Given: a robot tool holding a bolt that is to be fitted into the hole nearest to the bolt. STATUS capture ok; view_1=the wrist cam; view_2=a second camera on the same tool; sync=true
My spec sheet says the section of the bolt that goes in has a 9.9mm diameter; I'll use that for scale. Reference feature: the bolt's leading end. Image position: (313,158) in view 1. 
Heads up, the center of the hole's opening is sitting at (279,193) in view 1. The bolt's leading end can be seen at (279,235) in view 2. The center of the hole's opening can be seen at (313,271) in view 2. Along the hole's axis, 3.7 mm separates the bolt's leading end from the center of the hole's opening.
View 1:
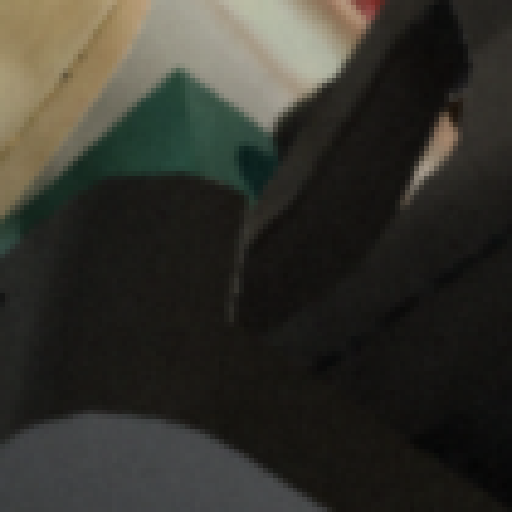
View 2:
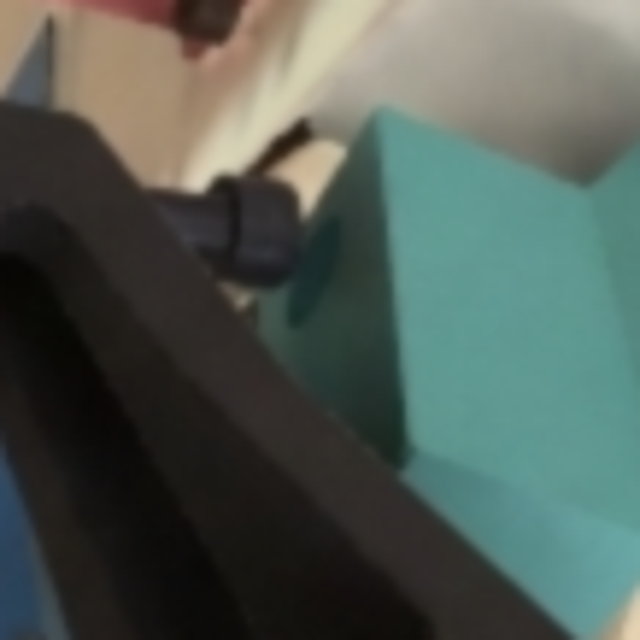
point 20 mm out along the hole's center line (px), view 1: (444,49)
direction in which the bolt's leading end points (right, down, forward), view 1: [-0.66, 0.49, 0.57]
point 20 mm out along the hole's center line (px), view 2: (104,189)
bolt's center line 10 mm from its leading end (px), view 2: (175,222)
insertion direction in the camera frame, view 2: [0.91, 0.36, 0.20]
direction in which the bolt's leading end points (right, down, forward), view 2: [0.93, 0.12, 0.36]
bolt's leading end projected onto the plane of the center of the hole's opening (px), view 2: (317,250)
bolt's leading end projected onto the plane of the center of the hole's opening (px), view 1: (284,184)
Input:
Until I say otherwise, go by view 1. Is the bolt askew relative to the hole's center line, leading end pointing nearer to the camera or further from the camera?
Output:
further
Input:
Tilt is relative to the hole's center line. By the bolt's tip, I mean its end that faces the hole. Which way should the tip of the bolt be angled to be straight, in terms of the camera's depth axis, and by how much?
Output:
Toward the camera, 17°
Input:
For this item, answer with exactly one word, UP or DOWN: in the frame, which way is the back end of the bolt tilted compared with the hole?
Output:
DOWN
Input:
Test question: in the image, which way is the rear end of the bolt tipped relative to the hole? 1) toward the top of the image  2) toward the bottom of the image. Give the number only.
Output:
2
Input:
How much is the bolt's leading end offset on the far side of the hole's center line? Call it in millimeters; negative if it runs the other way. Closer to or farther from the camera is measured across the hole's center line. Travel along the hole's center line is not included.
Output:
2.1
